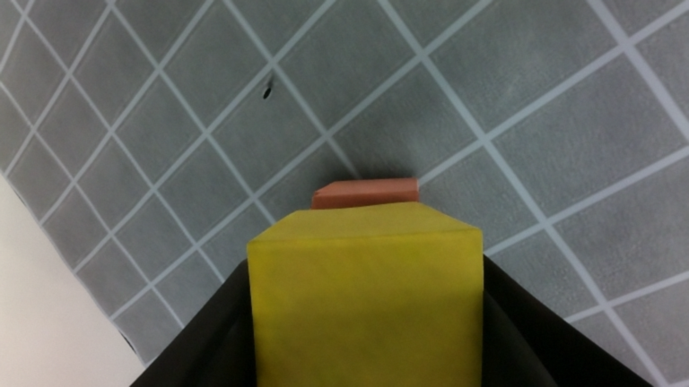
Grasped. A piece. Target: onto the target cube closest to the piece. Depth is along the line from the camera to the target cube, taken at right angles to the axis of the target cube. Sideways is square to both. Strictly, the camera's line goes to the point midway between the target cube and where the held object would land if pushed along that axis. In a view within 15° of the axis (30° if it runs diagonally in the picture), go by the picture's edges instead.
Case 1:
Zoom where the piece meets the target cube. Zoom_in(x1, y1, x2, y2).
zoom_in(230, 87, 530, 387)
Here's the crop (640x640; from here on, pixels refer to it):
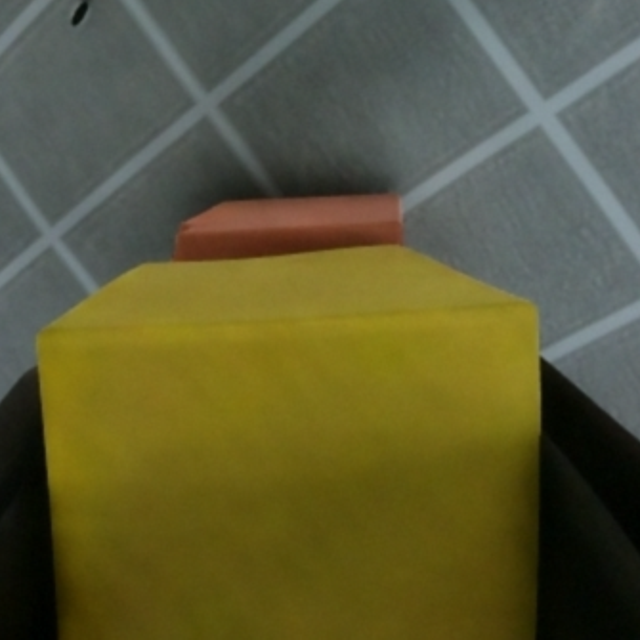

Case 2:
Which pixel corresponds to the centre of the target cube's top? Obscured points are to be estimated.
[280, 347]

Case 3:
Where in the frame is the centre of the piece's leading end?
[275, 383]

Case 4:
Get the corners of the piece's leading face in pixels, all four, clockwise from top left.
[139, 256], [401, 244], [409, 509], [155, 516]

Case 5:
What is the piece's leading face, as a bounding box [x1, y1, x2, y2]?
[139, 244, 409, 516]

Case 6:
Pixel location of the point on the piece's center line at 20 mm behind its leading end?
[279, 455]

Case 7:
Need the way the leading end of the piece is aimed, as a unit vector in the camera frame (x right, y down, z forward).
[0.04, -0.06, 1.00]

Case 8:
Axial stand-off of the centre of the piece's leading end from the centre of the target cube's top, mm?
6.7 mm

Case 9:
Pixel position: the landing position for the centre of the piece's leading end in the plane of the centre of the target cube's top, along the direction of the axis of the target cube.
[284, 361]

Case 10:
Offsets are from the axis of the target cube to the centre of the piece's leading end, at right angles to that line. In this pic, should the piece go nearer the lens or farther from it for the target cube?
Nearer

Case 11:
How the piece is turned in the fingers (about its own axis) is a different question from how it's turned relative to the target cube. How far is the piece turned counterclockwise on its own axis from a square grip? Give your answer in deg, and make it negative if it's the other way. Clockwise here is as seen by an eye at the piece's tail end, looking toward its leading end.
-1

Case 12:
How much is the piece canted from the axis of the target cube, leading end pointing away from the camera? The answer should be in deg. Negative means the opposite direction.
12

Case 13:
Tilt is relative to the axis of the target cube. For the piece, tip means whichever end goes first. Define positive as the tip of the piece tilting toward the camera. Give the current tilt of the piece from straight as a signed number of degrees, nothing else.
-12

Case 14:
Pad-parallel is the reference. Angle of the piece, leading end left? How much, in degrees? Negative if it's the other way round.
0

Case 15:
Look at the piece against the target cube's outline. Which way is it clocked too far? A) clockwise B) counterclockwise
A

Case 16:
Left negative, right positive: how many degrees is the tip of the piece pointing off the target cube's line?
-9°
